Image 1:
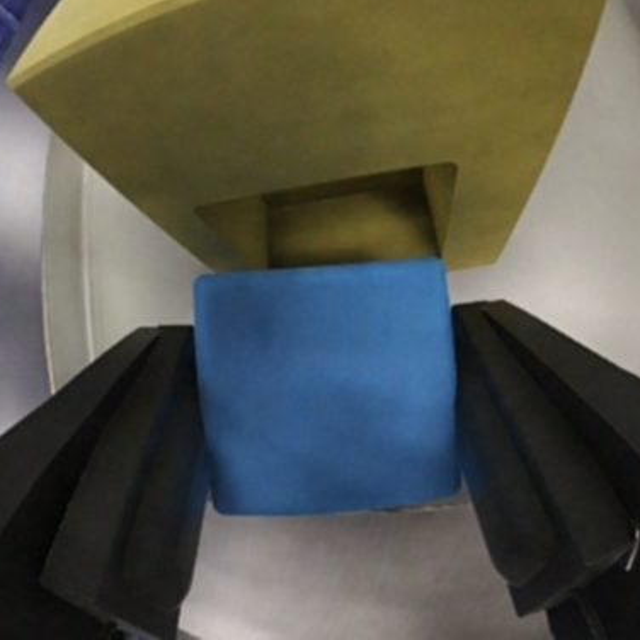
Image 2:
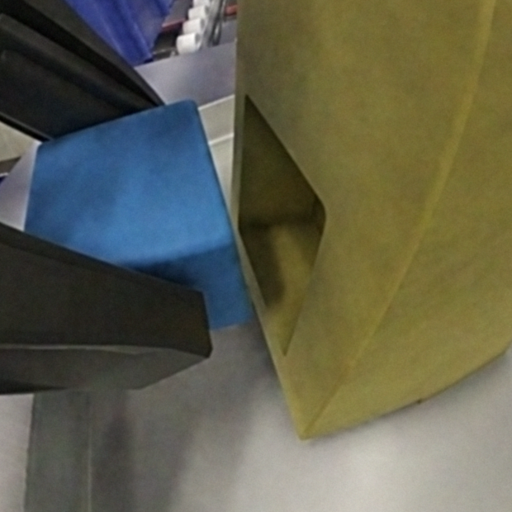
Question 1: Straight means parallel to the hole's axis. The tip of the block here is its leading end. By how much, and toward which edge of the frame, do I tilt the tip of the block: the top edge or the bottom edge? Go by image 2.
8° toward the bottom edge
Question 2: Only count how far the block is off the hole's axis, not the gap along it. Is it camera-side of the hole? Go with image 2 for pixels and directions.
No.
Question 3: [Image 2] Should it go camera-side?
Yes.
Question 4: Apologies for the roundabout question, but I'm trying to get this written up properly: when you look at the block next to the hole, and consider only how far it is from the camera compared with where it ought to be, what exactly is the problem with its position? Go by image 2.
It's too far from the camera
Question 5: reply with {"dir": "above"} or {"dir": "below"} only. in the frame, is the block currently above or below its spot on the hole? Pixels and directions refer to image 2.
{"dir": "above"}
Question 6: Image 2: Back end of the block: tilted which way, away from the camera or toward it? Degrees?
Away from the camera, 10°
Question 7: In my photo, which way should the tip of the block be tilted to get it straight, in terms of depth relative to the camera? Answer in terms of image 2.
Away from the camera
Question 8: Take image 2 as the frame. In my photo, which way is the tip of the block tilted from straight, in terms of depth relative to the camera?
Toward the camera
